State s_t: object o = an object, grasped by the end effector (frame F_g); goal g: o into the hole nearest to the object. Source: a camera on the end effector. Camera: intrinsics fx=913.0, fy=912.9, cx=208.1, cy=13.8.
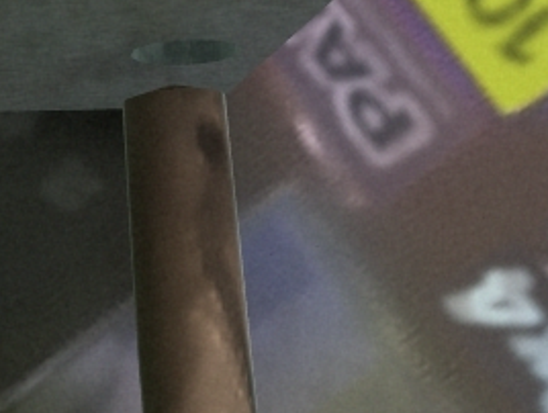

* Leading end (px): (175,84)

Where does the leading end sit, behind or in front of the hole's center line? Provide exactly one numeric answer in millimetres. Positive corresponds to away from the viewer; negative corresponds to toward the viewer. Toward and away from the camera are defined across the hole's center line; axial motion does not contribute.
-2.4
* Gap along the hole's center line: 4.9 mm
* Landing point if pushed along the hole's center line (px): (173,49)
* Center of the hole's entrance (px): (185,53)
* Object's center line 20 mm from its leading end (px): (183,233)
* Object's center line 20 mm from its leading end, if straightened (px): (182,233)
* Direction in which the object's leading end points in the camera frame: [-0.07, -0.96, 0.27]
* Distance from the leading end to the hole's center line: 3.0 mm
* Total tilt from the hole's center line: 1°
